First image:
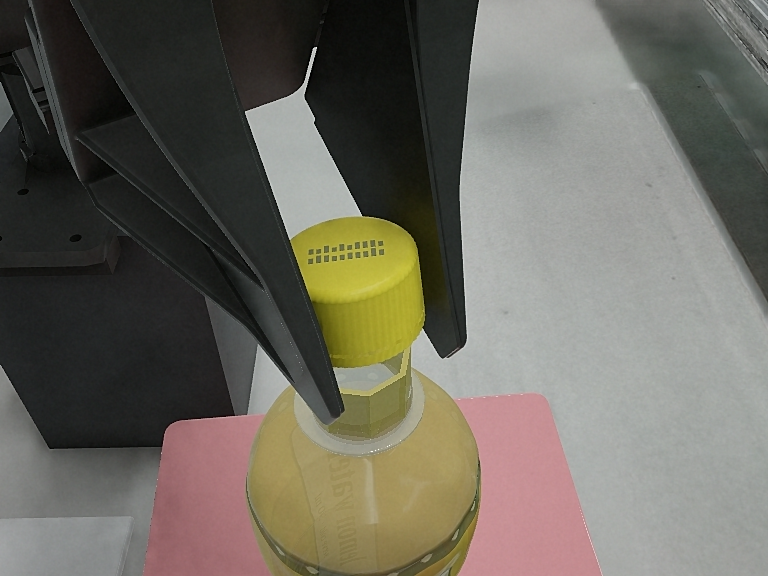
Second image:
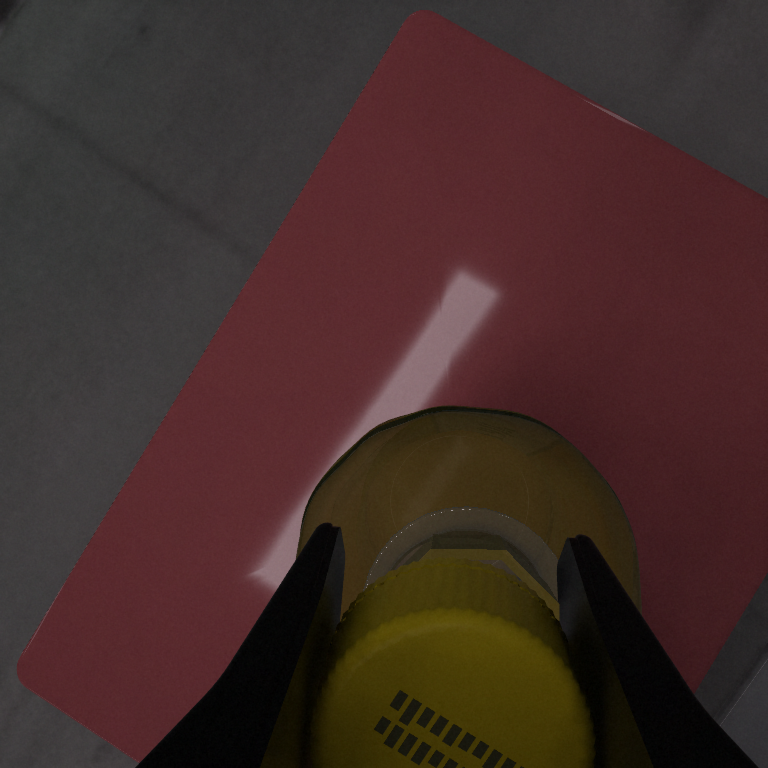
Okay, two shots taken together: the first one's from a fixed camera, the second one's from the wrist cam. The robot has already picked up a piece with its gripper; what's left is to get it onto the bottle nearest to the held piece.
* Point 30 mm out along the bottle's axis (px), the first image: [351, 256]
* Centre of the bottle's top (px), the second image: [468, 640]
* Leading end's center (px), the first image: [357, 320]
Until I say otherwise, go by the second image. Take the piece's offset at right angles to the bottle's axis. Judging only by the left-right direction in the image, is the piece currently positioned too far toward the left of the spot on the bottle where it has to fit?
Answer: Yes
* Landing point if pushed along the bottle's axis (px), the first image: [358, 339]
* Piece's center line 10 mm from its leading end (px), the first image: [351, 286]
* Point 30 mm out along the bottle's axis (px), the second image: [473, 709]
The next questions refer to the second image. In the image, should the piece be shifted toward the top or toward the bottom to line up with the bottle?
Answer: Toward the top
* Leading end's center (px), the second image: [449, 676]
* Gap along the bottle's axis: 6.5 mm
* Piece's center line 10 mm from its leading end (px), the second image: [450, 712]
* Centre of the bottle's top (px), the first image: [356, 352]
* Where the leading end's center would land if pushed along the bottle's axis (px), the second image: [449, 663]
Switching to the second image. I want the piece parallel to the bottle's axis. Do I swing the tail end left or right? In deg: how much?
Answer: 1° left
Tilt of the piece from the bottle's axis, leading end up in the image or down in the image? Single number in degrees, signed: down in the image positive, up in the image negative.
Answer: -8
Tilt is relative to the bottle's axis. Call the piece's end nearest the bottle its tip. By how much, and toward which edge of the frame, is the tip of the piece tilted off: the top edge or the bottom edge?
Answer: 8° toward the top edge
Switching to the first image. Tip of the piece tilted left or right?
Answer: Right
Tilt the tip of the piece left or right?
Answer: Left
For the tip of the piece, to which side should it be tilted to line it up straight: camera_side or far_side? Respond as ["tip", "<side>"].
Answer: ["tip", "far_side"]
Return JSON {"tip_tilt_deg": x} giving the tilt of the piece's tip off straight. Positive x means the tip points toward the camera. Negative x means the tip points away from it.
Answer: {"tip_tilt_deg": 6}
